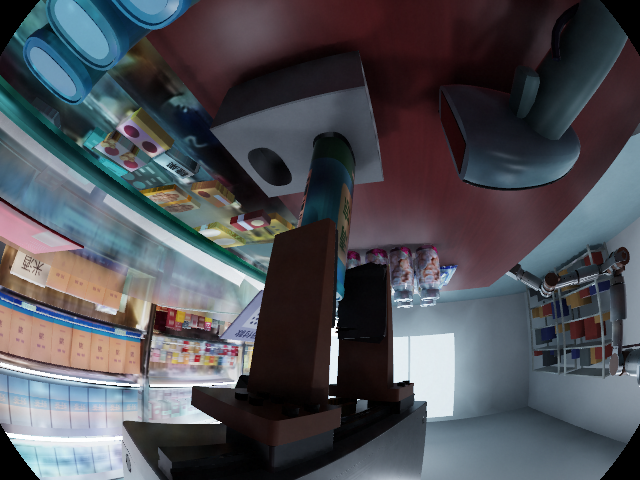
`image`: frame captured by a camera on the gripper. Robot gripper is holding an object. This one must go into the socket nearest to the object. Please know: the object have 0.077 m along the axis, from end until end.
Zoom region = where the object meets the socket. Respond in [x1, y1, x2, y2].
[230, 110, 390, 270]
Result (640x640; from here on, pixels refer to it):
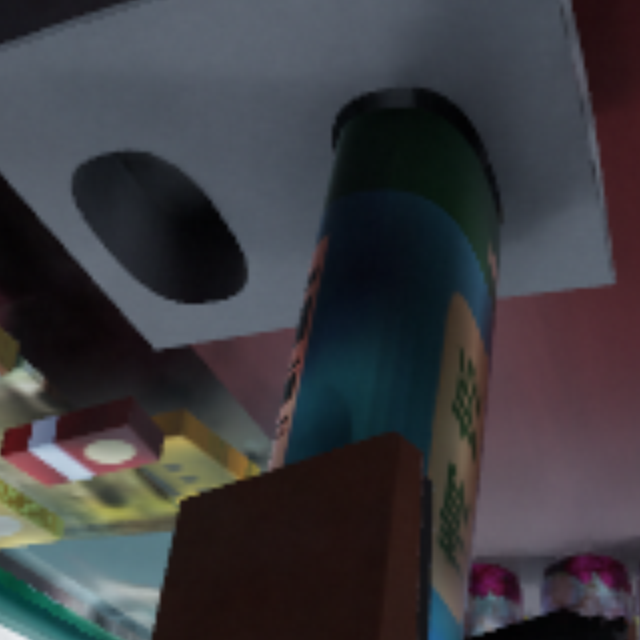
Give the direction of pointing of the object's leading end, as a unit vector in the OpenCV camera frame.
[0.14, -0.91, 0.40]
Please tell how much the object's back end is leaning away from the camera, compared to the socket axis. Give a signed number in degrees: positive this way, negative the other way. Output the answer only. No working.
-1
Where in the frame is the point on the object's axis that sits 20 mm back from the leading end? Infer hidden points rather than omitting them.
(406, 312)
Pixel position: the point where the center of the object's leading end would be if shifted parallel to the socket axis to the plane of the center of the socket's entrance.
(422, 186)
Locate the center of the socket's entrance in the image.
(421, 184)
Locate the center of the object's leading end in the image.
(422, 203)
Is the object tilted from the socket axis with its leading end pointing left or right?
Right
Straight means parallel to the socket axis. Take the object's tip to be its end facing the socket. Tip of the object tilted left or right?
Right
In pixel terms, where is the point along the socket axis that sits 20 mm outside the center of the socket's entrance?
(420, 291)
